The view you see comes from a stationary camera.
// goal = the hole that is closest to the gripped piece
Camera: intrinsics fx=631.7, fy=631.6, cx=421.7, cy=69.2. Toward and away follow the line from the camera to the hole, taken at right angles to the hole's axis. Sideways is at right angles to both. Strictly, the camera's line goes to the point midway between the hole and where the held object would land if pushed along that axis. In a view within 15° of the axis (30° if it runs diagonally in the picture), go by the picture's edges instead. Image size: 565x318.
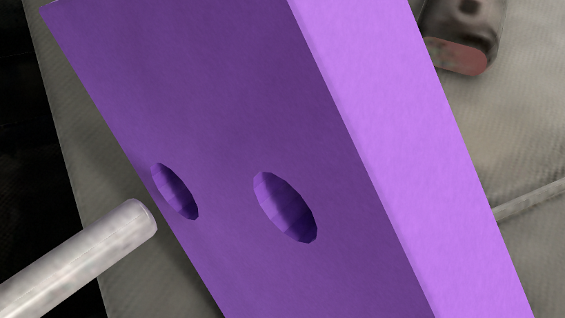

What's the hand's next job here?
Swing the gripped piece's tail end 2 deg down in the image and 3 deg toward the camera, pivoting on its leading end. Move the gripped piece 3.2 mm toward the camera. Then guide it straight in.
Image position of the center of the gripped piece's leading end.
(146, 213)
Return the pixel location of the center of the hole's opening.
(174, 191)
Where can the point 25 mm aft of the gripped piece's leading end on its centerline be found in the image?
(24, 296)
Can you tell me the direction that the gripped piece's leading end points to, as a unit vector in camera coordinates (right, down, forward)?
[0.62, -0.46, 0.63]
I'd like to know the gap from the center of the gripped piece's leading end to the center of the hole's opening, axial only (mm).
6.0 mm
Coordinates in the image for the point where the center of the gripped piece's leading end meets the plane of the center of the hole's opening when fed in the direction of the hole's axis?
(170, 195)
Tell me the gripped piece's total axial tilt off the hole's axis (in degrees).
4 deg
